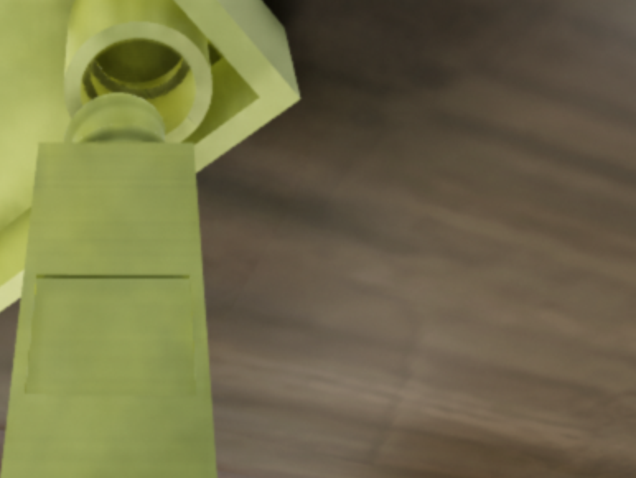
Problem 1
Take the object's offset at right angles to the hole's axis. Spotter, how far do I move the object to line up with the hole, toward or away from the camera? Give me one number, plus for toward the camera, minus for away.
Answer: +9.1 mm
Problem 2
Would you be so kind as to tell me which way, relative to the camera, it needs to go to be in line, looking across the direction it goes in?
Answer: Toward the camera
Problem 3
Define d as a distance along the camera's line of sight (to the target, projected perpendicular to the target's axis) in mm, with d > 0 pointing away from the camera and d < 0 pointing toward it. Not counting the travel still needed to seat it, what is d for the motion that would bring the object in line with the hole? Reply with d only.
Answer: -9.1
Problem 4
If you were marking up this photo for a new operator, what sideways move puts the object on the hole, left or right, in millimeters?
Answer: Right, 4.3 mm
